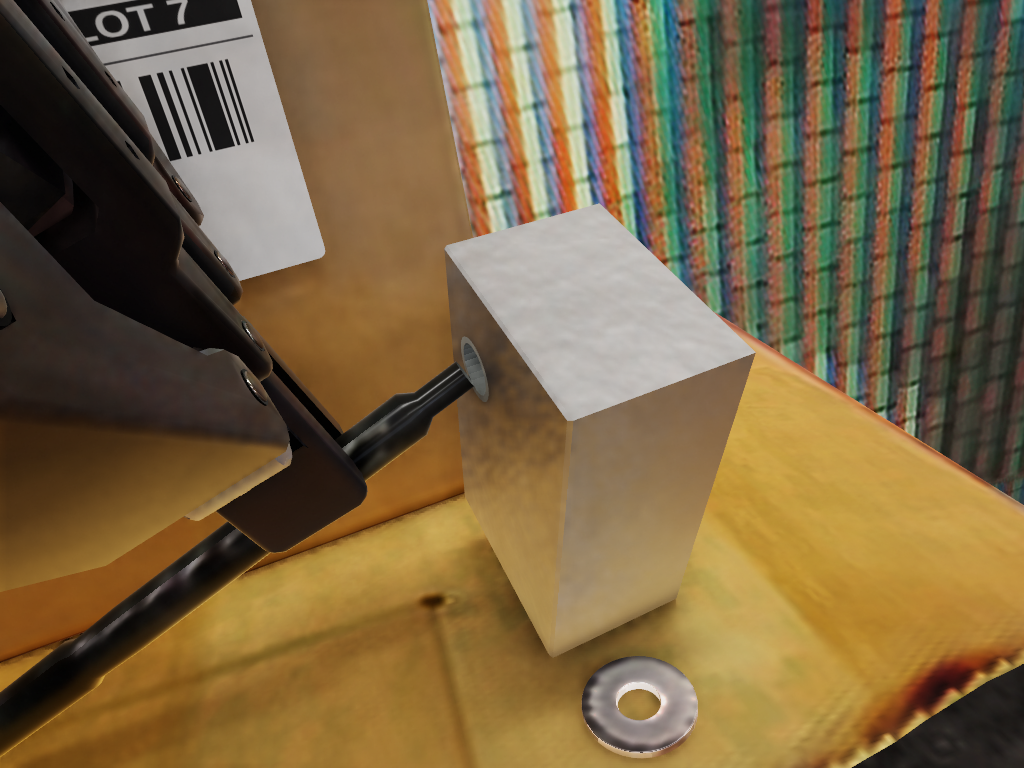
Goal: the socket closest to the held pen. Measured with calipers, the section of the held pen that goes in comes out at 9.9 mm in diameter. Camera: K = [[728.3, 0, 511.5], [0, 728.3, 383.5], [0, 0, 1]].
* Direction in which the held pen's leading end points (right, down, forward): [0.80, -0.60, -0.04]
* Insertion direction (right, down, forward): [0.90, -0.31, 0.30]
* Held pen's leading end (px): (465, 373)
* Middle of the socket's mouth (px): (474, 369)
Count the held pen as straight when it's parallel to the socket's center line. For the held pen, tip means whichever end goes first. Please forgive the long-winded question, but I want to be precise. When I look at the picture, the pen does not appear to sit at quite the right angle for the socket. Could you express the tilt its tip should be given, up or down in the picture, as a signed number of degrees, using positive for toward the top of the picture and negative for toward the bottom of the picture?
-18.6°
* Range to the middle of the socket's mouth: 14.1 cm
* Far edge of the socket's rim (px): (467, 371)
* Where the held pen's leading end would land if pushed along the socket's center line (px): (474, 370)
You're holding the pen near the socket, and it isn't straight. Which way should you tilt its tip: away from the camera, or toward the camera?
away
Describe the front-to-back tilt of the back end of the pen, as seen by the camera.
Leaning away from the camera
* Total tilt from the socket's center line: 26.3°
